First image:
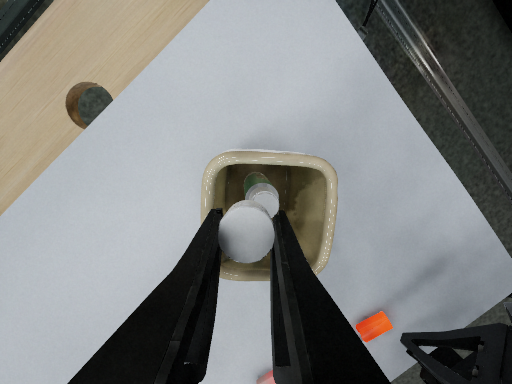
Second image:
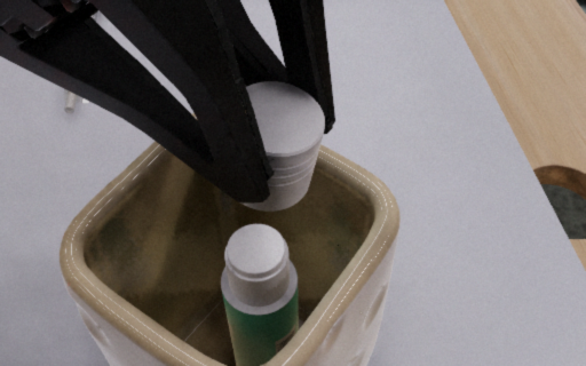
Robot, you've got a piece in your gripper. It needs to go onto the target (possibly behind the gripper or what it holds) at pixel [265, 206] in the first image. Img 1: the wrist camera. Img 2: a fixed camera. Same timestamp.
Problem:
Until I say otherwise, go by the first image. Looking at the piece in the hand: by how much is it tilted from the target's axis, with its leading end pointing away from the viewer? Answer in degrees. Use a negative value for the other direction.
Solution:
8
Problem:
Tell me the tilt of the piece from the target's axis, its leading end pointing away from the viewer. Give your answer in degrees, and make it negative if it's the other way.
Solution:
8
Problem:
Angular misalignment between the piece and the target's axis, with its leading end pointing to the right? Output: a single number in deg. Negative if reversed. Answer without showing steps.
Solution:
1
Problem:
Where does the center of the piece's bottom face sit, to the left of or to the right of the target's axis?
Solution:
Left
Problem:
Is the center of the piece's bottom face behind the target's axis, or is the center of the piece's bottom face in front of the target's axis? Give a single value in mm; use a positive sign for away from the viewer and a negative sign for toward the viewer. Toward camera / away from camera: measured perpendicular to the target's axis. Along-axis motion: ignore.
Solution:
0
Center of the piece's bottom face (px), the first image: (247, 222)
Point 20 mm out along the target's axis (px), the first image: (269, 216)
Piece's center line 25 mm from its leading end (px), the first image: (246, 235)
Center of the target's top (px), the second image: (256, 247)
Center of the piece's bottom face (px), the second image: (266, 174)
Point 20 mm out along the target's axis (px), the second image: (252, 208)
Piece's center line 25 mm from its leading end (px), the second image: (276, 116)
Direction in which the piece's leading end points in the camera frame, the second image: [-0.13, 0.59, 0.80]
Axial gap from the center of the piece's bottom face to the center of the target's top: 20 mm
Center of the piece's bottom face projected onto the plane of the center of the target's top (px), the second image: (269, 215)
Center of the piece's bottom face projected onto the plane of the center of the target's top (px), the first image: (246, 211)
